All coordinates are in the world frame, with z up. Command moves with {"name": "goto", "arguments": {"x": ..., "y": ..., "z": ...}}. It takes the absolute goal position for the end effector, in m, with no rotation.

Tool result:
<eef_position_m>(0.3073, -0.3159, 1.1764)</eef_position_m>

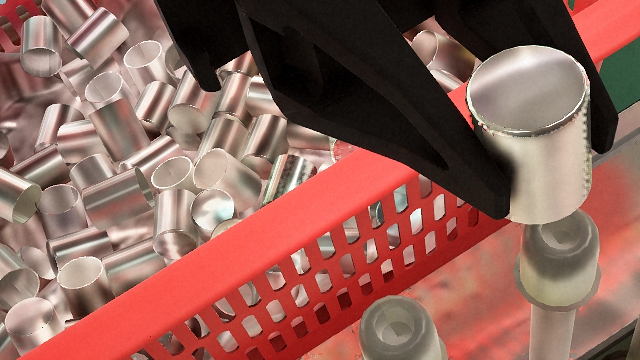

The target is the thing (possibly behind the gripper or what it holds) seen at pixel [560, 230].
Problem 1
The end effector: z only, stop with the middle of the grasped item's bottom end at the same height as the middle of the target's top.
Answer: {"name": "goto", "arguments": {"x": 0.3073, "y": -0.3159, "z": 1.1415}}
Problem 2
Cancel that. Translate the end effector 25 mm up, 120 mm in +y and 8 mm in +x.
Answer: {"name": "goto", "arguments": {"x": 0.3153, "y": -0.1959, "z": 1.2014}}
